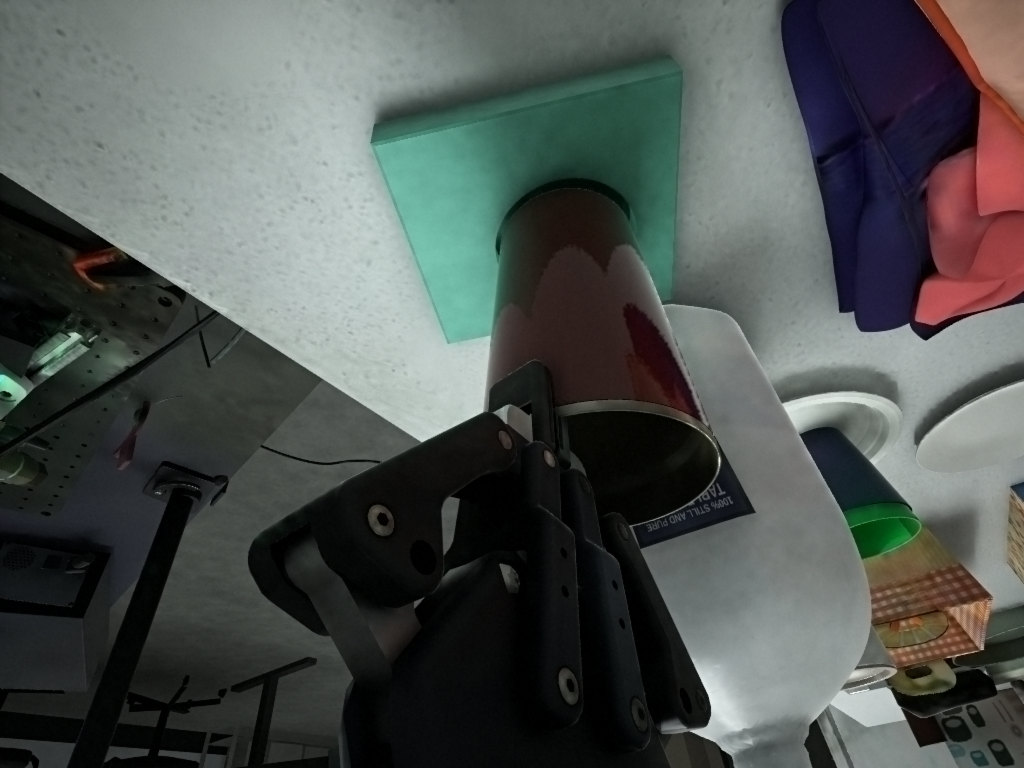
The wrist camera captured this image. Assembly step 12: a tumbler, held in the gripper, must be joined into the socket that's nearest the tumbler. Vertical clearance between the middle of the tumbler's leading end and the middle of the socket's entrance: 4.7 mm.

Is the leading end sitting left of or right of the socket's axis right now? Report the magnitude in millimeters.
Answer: 0 mm
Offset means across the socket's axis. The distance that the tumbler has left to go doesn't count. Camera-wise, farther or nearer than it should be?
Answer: Nearer
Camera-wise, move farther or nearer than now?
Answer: Farther
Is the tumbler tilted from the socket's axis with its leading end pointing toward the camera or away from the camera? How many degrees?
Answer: toward, 1.5°
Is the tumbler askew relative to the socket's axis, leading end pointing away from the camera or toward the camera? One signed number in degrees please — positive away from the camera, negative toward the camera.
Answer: -1.5
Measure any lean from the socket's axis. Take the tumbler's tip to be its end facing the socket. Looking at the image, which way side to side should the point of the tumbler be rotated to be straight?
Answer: Left
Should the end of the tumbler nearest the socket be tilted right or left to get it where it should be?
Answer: left
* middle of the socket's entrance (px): (566, 245)
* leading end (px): (565, 245)
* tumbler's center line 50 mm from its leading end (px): (574, 310)
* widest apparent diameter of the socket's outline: 144 px
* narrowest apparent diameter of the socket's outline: 119 px
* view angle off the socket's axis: 35.0°
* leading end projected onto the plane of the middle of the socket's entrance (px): (564, 240)
